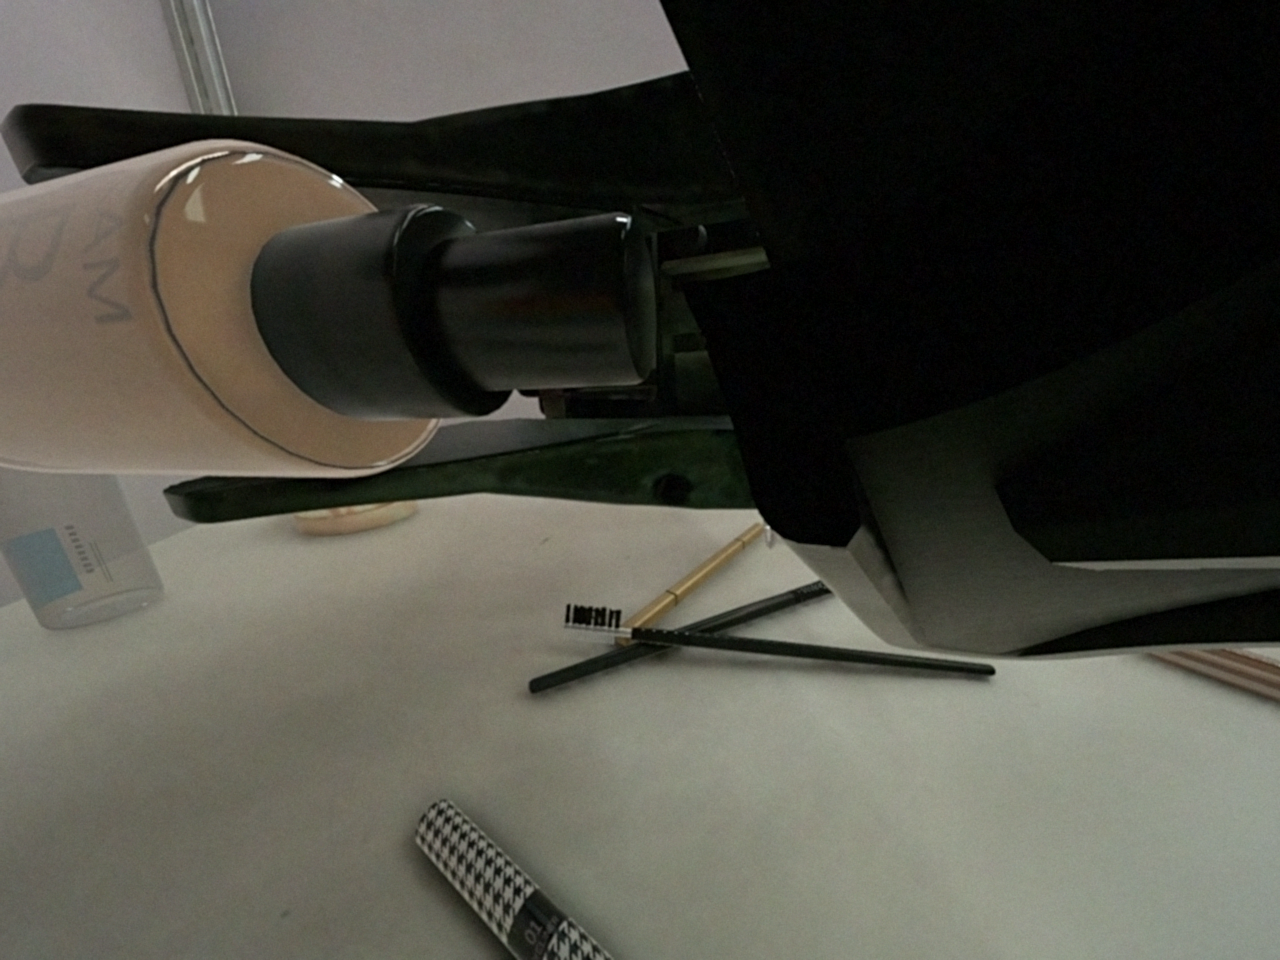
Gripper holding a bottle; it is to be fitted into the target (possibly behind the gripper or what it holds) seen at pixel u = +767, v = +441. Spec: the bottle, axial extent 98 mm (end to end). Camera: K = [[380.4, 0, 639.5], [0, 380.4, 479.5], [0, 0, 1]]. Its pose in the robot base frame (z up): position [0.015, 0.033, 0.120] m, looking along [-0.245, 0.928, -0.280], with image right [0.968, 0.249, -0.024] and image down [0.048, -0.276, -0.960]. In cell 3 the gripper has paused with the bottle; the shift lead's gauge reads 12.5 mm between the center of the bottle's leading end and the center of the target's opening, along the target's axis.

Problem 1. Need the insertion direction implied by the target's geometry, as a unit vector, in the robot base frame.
[1.00, 0.00, 0.05]

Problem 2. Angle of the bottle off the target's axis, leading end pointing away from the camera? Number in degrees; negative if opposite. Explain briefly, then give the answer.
Leading end at [644, 304]
50 mm back along its center line: [282, 338]
If it were straight, that would be at [295, 347]
The difference has a component of 11.3 px nearer to the camera
At about 8.12 px/mm, that's 11.3 / 8.12 = 1.4 mm
Its back end leans asin(1.4 / 50) = 2° that way, so its leading end points further from the camera
Answer: 2

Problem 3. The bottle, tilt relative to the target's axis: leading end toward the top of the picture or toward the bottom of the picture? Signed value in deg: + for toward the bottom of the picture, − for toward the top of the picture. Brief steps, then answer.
Leading end at [644, 304]
50 mm back along its center line: [282, 338]
If it were straight, that would be at [295, 347]
The difference has a component of 8.5 px toward the top of the picture
At about 8.05 px/mm, that's 8.5 / 8.05 = 1.1 mm
Its back end leans asin(1.1 / 50) = 1° that way, so its leading end points toward the bottom of the picture
Answer: 1

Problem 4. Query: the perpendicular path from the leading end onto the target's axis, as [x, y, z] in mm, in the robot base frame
[0.7, 0.0, -14.9]

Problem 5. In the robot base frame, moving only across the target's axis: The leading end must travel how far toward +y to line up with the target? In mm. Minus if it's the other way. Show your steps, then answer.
Move toward the bottom of the picture ≈ 14.9 mm, along [0.05, -0.01, -1.00]
Move further from the camera ≈ 0.2 mm, along [0.00, 1.00, -0.01]
y: 14.9 × -0.01 + 0.2 × 1.0 = 0.1 mm
Answer: 0.1

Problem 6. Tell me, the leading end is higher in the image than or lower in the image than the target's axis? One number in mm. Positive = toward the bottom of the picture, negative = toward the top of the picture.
-14.9

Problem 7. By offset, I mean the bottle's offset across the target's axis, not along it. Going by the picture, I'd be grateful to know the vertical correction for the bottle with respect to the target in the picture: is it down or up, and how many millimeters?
Down, 14.9 mm
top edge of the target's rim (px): [769, 334]
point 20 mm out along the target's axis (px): [592, 446]
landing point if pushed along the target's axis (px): [770, 288]
